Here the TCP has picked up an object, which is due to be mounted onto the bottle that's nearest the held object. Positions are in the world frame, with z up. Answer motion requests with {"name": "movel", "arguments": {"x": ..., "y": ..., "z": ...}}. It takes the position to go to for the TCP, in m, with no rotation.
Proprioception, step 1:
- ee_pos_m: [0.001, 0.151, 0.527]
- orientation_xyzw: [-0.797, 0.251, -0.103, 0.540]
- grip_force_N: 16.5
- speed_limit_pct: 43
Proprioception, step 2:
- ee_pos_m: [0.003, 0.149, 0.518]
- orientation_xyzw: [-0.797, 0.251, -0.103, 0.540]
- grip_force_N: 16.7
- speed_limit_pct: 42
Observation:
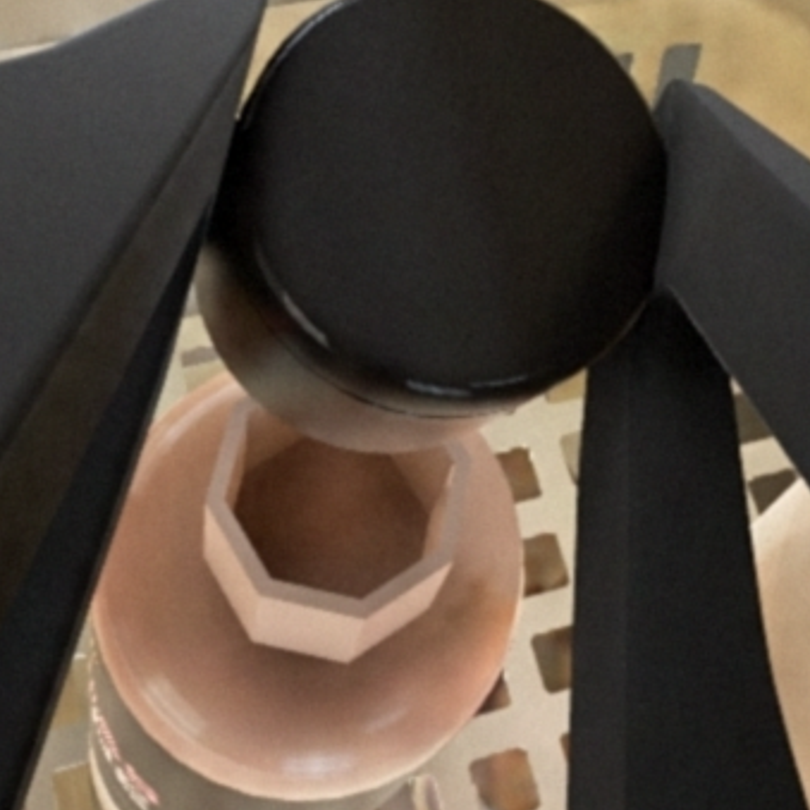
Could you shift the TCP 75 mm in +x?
{"name": "movel", "arguments": {"x": 0.078, "y": 0.149, "z": 0.518}}
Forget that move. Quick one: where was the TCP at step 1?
[0.001, 0.151, 0.527]
